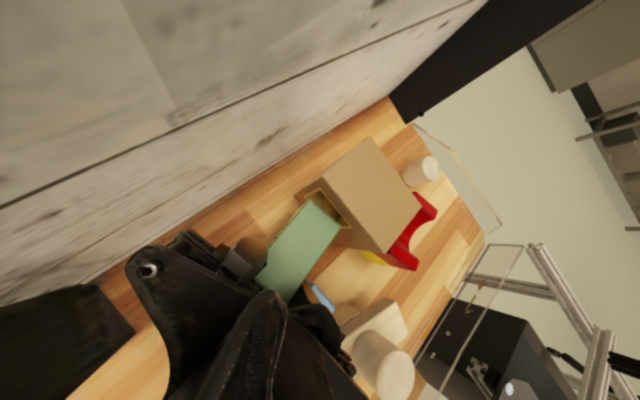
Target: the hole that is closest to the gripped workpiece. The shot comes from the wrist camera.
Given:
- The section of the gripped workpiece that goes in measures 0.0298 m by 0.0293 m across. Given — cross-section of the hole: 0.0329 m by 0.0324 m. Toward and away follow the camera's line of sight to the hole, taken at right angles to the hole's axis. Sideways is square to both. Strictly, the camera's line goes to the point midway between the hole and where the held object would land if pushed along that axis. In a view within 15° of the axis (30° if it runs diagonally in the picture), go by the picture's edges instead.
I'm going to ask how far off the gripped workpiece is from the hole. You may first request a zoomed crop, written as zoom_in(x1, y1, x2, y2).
zoom_in(220, 150, 370, 300)
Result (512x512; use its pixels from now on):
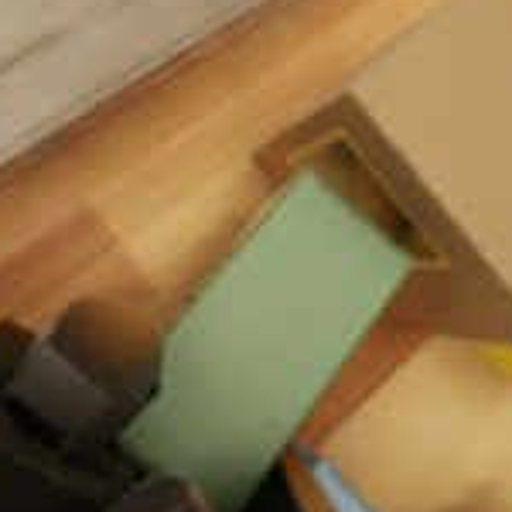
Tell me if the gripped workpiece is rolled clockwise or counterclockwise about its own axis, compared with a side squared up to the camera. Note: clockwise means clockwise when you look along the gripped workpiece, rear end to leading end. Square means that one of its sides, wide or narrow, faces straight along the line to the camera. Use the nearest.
Clockwise
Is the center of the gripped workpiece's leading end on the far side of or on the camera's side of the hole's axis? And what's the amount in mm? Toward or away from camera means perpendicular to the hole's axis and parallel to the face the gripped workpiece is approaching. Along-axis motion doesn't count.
Camera's side, 2.7 mm
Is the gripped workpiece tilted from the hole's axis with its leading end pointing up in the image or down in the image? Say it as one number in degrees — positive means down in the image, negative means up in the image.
-7
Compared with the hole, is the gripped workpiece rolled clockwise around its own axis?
No
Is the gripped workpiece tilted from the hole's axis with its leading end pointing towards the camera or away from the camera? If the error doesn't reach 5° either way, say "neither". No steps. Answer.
neither
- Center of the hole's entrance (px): [361, 206]
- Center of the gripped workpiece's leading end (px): [342, 222]
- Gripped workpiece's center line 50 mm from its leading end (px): [187, 417]
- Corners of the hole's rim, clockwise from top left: [293, 162], [342, 136], [442, 259], [376, 263]
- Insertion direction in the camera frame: [0.68, -0.63, 0.38]
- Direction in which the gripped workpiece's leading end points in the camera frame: [0.59, -0.71, 0.38]
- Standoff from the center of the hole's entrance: 6.8 mm
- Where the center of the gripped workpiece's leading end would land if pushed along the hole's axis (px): [363, 202]
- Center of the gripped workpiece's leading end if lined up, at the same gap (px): [341, 226]
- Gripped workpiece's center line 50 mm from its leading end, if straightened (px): [163, 394]
